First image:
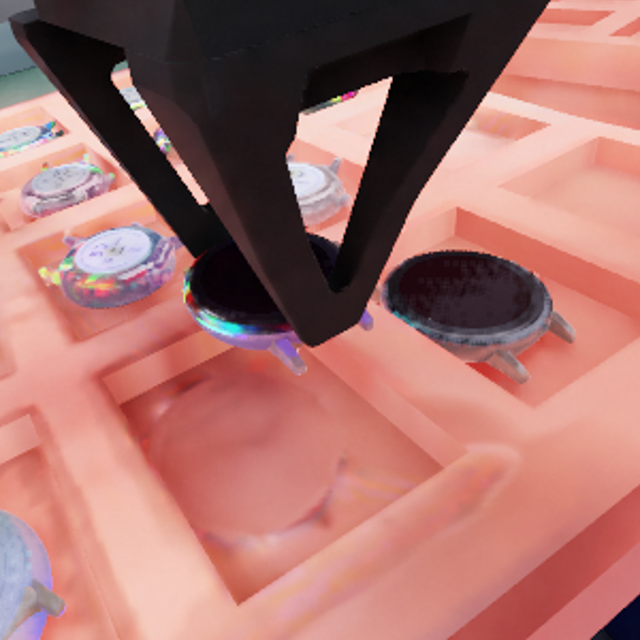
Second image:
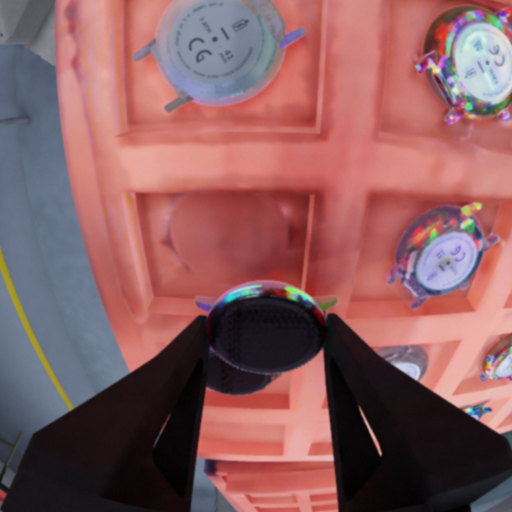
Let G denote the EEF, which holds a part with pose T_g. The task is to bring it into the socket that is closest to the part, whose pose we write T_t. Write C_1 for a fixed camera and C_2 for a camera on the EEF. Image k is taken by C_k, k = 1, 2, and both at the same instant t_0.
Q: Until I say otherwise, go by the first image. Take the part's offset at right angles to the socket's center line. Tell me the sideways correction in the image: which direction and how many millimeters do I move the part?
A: Left, 5.6 mm

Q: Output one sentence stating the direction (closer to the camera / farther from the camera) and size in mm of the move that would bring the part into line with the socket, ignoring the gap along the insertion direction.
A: Move it 25.1 mm closer to the camera.
